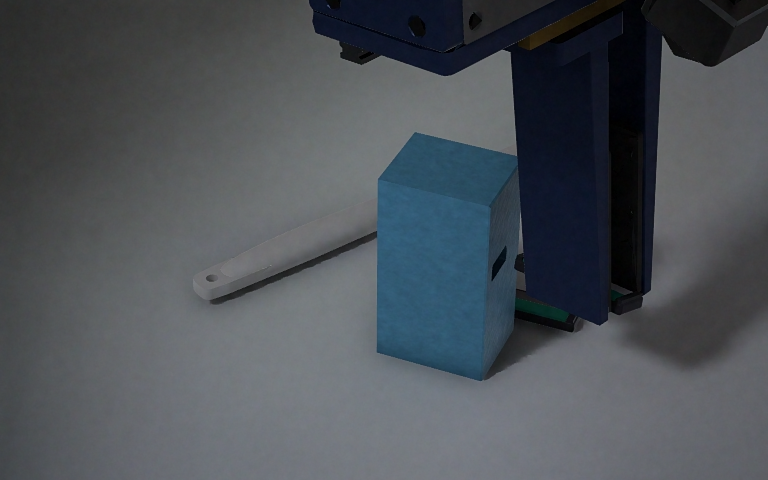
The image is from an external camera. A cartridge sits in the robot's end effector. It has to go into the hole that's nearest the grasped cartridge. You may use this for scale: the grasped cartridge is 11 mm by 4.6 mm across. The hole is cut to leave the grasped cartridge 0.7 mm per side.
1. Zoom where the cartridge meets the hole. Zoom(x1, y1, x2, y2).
zoom(440, 140, 670, 370)
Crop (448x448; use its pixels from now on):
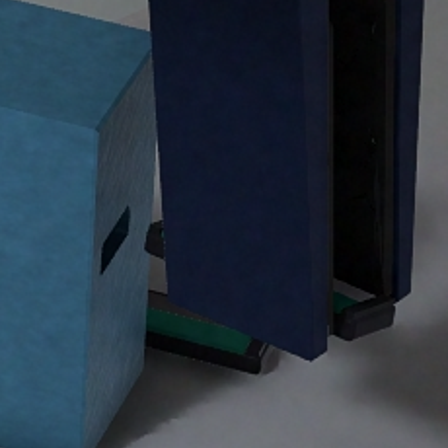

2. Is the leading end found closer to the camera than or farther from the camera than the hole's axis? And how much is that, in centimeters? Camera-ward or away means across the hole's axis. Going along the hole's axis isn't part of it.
Farther, 0.3 cm

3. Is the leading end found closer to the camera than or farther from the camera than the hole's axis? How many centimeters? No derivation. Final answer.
Farther, 0.3 cm

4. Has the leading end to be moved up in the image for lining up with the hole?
No

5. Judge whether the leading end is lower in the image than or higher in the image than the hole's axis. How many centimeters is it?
Higher, 0.3 cm

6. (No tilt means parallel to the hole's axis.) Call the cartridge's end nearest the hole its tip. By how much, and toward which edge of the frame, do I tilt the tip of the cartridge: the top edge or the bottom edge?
8° toward the bottom edge

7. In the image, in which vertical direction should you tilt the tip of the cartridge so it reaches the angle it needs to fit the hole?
Down
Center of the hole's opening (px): (115, 239)

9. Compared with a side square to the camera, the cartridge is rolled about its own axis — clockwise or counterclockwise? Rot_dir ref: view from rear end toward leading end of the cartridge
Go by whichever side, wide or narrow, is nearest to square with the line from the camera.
Counterclockwise
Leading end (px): (166, 230)

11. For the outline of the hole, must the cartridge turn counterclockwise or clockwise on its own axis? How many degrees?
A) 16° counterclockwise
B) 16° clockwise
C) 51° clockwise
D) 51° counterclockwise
A

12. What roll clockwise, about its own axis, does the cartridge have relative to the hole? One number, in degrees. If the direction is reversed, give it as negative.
16

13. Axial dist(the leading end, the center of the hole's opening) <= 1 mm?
No
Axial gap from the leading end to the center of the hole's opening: 0.7 cm
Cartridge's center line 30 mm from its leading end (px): (327, 301)

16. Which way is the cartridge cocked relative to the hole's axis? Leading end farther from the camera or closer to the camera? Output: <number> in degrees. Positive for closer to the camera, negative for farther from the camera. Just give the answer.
-19
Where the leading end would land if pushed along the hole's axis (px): (125, 220)
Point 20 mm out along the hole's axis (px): (243, 272)
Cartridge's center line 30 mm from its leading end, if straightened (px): (360, 279)
